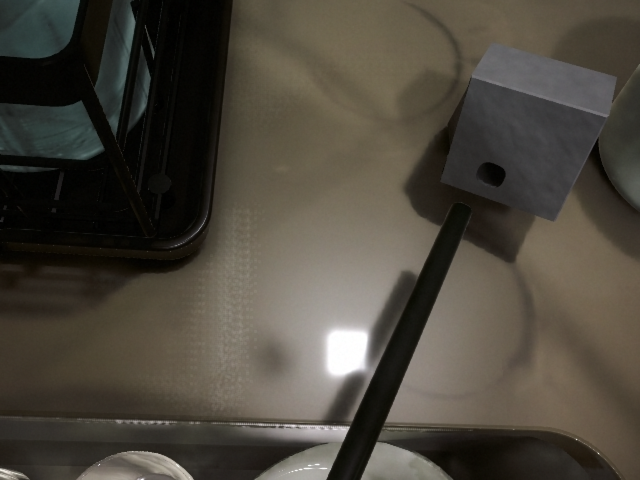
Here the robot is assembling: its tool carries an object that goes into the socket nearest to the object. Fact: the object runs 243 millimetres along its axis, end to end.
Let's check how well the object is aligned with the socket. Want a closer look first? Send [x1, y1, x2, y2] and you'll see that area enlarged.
[390, 130, 550, 290]
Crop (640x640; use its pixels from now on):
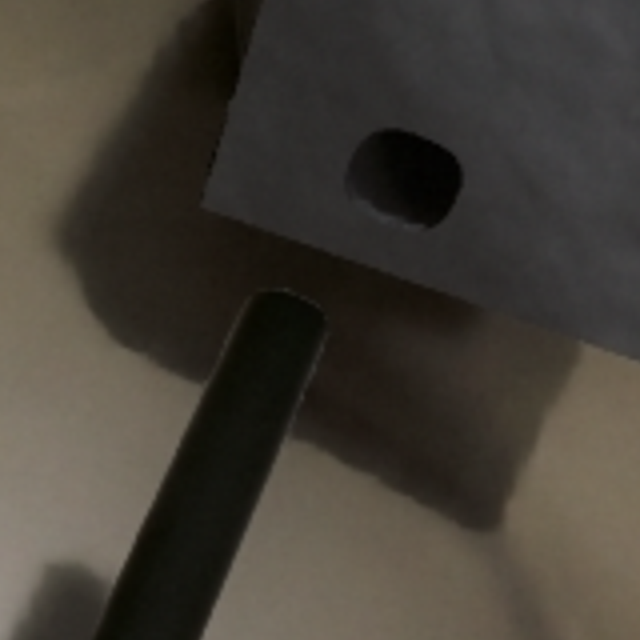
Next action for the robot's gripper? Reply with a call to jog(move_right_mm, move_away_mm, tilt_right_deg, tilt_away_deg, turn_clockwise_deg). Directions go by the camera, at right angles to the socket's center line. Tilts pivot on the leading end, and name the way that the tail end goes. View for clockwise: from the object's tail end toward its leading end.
jog(4.2, 0.2, -1, -3, 0)
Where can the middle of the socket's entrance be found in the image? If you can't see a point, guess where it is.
[402, 180]
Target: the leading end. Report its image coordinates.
[286, 318]
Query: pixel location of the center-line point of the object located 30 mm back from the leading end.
[184, 551]
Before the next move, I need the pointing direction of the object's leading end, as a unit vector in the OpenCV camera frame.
[0.42, -0.64, 0.64]
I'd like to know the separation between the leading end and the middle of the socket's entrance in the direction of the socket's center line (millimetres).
26 mm
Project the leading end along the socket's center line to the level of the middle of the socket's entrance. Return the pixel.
[361, 162]
